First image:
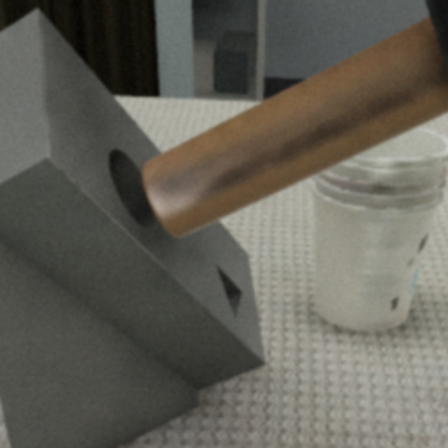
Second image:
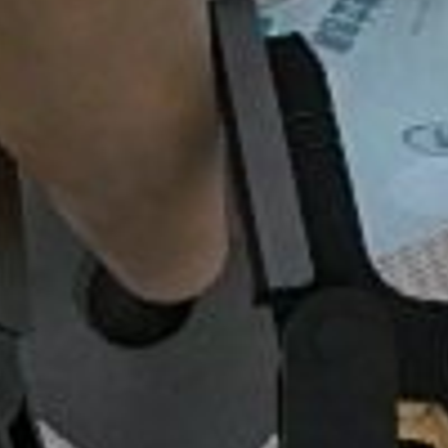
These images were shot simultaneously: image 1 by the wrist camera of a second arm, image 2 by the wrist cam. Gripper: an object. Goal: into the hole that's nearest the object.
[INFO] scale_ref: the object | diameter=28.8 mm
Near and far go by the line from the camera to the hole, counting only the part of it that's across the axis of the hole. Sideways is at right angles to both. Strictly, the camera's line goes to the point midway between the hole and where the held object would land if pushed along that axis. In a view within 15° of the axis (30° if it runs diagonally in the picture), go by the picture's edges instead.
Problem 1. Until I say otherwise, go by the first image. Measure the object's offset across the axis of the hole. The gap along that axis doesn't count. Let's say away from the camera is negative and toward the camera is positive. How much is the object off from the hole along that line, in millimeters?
+10.3 mm
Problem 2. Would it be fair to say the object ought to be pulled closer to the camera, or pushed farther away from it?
pushed
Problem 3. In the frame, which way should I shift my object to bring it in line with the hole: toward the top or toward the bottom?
top
